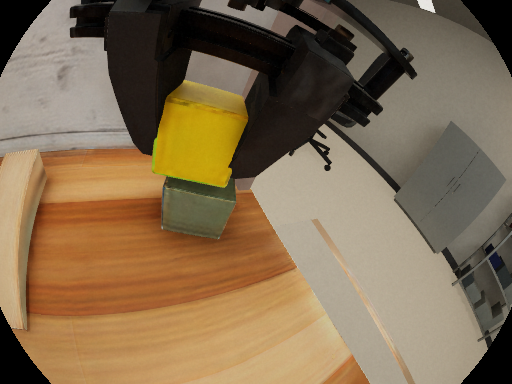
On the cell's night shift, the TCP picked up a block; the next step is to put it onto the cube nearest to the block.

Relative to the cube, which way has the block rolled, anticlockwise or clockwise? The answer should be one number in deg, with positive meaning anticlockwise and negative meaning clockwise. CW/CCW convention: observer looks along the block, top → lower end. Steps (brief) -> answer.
Across its lower end, its midline runs from x=159, y=153 to x=224, y=167
Matched to the cube, that would run from x=159, y=152 to x=224, y=168
So it's rolled about 2° anticlockwise
Answer: 2
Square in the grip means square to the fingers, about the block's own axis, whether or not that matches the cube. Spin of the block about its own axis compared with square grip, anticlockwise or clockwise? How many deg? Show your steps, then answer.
Across its lower end, its midline runs from x=159, y=153 to x=224, y=167
Square in the fingers, that would run from x=159, y=152 to x=224, y=168
So it's rolled about 2° anticlockwise
Answer: 2° anticlockwise
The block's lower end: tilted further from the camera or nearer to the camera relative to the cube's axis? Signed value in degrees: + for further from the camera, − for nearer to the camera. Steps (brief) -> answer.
Lower end at x=192, y=160
20 mm back along its center line: x=204, y=116
If it were straight, that would be at x=203, y=116
The difference has a component of 0.4 px further from the camera
At about 1.02 px/mm, that's 0.4 / 1.02 = 0.4 mm
Its top leans asin(0.4 / 20) = 1° that way, so its lower end points nearer to the camera
Answer: -1
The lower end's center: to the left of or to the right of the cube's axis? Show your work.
Lower end at x=192, y=160, cube at x=203, y=171
Gap along the axis ≈ 4.7 mm
Pushed straight on, it lands at x=190, y=168
Its miss has a component of 13.4 px to the left
Scale that way ≈ 2.25 px/mm
Offset = 13.4 / 2.25 = 6.0 mm
Answer: Left
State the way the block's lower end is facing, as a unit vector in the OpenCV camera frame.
[-0.38, 0.71, 0.59]
